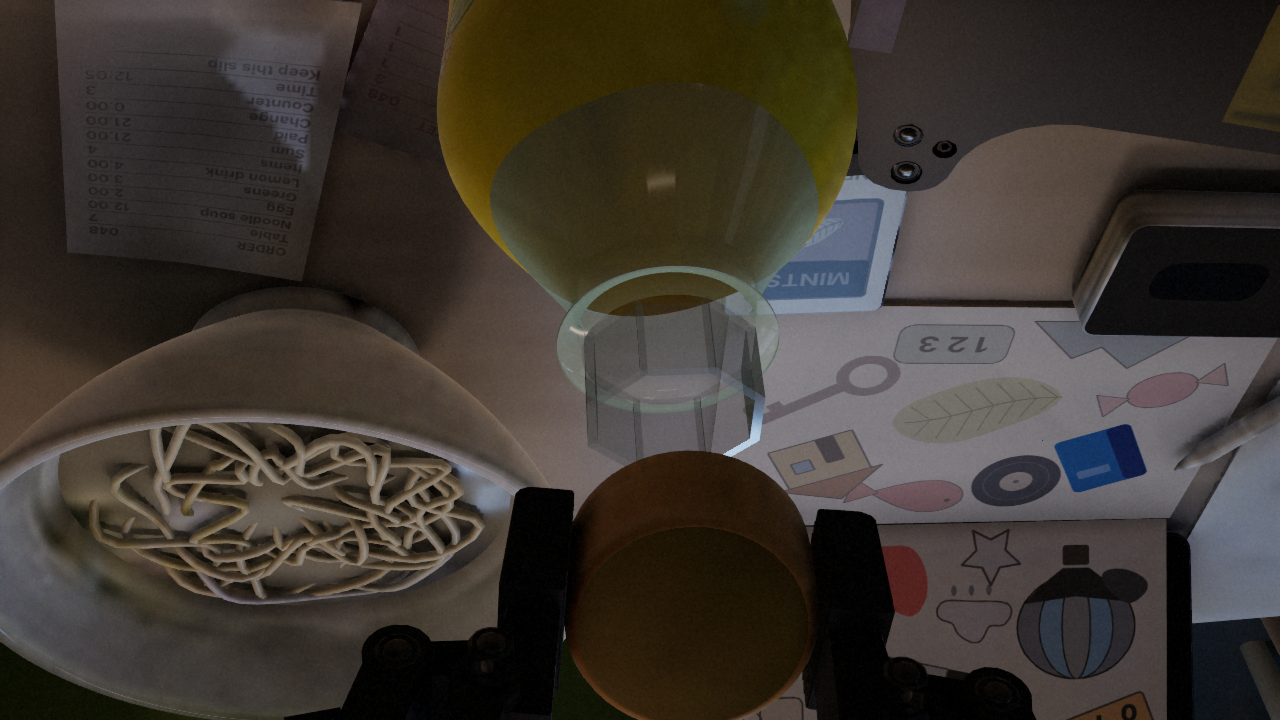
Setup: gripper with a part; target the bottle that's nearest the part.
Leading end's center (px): [687, 558]
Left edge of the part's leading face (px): [566, 568]
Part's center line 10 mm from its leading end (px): [690, 600]
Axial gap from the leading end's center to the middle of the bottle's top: 0.0214 m
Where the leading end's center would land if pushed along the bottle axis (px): [675, 424]

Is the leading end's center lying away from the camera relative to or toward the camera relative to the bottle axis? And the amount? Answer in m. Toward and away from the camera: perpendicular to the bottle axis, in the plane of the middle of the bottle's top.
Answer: 0.0003 m away

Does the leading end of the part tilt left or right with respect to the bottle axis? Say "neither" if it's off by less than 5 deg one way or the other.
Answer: neither

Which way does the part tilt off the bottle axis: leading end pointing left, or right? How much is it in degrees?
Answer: 1 deg right

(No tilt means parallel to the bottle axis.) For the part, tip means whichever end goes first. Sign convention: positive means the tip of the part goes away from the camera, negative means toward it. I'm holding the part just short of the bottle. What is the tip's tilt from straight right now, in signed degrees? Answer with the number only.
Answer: 29

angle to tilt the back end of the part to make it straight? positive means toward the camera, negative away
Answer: -29°
